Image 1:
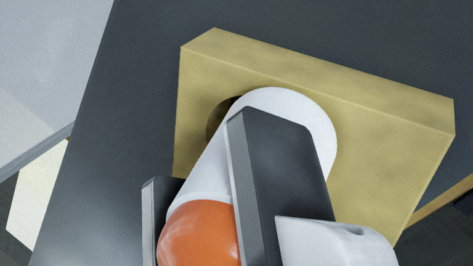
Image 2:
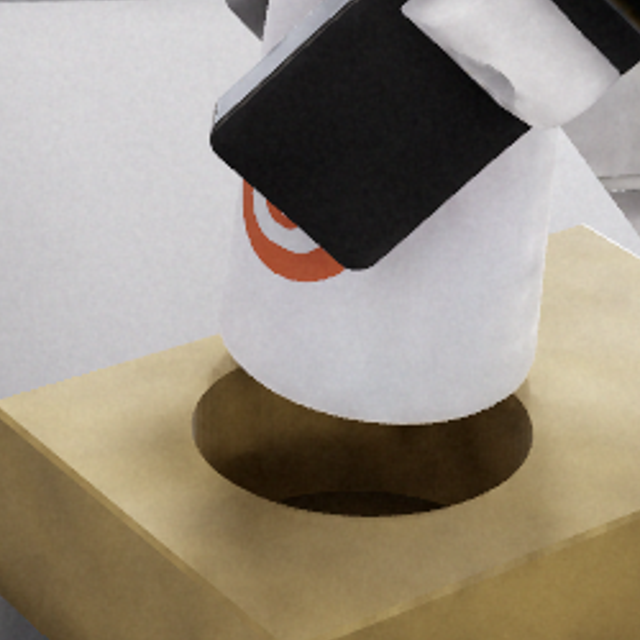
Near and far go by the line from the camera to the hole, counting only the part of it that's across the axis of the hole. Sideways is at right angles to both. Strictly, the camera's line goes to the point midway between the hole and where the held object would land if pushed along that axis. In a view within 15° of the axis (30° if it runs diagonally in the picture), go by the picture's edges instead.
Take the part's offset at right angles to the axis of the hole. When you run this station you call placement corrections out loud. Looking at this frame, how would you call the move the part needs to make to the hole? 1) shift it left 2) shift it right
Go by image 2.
1
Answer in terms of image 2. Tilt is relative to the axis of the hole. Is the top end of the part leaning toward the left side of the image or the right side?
Right side
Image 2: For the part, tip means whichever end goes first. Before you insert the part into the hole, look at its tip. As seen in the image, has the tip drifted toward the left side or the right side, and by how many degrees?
The left side, 5 degrees
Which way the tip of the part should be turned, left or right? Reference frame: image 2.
It should be turned to the right.
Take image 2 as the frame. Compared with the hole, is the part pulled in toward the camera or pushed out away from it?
Pushed out
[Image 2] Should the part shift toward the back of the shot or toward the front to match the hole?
Toward the front
